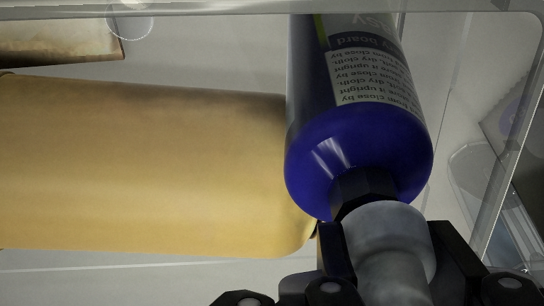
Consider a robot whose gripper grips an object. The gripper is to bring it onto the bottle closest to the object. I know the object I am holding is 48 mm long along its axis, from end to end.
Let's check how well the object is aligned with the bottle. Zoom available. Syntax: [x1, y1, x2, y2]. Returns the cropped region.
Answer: [260, 106, 460, 306]
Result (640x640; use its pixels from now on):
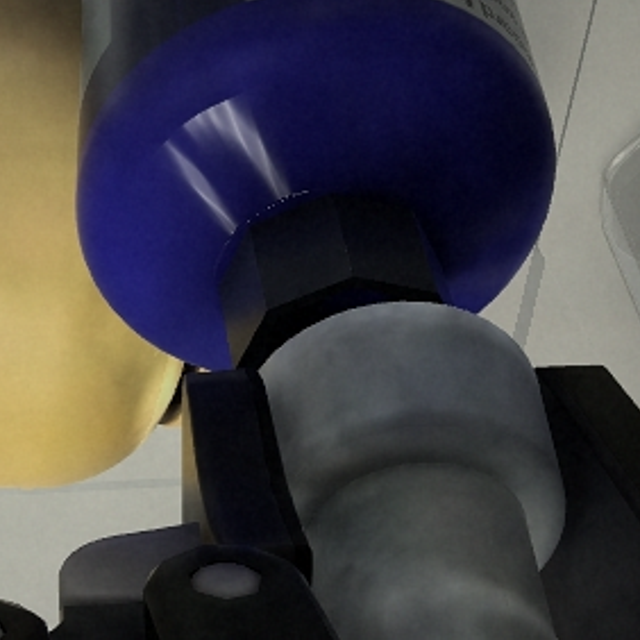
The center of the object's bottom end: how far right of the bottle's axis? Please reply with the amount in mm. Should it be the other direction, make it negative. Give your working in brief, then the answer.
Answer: Leading end at (387, 413), bottle at (351, 360)
Gap along the axis ≈ 7.3 mm
Pushed straight on, it lands at (372, 356)
Its miss has a component of 21.8 px right
Scale that way ≈ 10.38 px/mm
Offset = 21.8 / 10.38 = 2.1 mm
=> 2.1
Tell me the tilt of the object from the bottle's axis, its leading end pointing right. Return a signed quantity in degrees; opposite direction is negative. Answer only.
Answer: 1
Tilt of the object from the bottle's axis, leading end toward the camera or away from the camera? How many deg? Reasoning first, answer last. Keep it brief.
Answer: If it were straight, the object would be seen about 50° from end-on
It's seen about 45° from end-on
Its tail end leans 50 - 45 = 5° toward the camera, so its leading end points away from the camera
=> away, 5°
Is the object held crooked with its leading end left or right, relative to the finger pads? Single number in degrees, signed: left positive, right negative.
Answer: 0
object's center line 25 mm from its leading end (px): (441, 623)
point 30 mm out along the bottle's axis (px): (418, 620)
